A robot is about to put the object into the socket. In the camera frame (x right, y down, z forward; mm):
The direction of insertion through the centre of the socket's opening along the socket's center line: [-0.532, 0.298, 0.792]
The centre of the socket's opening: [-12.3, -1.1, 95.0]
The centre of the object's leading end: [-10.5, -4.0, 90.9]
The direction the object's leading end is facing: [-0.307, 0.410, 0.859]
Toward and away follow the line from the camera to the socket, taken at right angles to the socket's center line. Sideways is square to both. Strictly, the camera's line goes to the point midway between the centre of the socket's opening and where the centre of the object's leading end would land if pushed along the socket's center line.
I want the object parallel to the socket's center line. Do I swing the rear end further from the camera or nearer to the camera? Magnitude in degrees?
further, 7.0 deg

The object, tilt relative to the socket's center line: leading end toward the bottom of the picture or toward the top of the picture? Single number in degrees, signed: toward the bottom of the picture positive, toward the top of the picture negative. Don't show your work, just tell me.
13.2

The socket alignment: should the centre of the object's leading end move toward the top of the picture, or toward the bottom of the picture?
down
